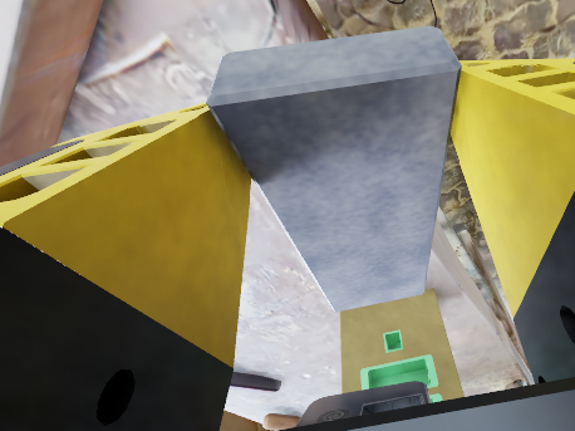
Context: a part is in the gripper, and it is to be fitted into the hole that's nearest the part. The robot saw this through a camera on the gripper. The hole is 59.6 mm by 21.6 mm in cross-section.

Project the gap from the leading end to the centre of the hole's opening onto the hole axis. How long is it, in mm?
Hard to tell at this size: roughly 162 to 202 mm. A closer look would settle it.
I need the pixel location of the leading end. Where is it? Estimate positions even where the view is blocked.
[377, 286]
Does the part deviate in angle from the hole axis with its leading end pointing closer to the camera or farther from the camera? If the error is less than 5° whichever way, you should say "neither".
farther
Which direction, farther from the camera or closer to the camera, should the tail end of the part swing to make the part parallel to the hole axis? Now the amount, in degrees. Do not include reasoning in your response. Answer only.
farther, 13°
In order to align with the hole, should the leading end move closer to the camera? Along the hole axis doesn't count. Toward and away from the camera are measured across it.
no
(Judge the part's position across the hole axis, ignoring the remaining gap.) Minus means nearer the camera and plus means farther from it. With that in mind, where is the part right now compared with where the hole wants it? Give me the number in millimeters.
-7 mm
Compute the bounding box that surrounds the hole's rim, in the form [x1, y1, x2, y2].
[367, 358, 431, 397]
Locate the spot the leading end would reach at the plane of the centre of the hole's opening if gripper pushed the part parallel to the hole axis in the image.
[400, 386]
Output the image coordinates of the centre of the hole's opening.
[398, 377]
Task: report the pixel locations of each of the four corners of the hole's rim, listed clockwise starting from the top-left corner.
[367, 370], [425, 358], [431, 384], [369, 397]
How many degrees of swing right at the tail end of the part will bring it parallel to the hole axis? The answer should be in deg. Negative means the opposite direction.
-1
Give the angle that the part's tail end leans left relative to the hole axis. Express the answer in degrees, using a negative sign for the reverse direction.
-1
